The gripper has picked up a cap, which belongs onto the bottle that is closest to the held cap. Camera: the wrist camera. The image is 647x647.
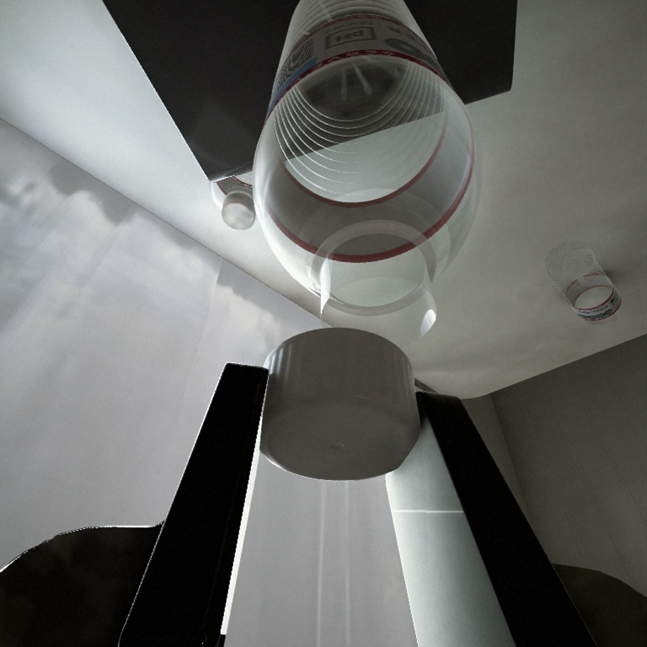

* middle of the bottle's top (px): [373, 276]
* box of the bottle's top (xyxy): [310, 223, 437, 317]
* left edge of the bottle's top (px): [310, 281]
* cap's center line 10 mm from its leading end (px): [337, 430]
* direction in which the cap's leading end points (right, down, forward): [0.03, -0.68, 0.73]
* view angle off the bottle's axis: 43°
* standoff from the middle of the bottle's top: 0.0274 m
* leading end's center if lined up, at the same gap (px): [385, 379]
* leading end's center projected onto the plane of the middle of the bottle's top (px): [335, 279]
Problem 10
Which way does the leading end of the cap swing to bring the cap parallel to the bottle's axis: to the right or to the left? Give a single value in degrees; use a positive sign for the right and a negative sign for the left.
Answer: 0
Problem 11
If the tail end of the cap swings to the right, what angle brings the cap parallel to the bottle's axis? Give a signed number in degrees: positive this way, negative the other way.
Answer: 0
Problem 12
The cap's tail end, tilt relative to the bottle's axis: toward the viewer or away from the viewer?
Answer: toward
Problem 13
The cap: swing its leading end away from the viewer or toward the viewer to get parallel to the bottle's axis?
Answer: toward
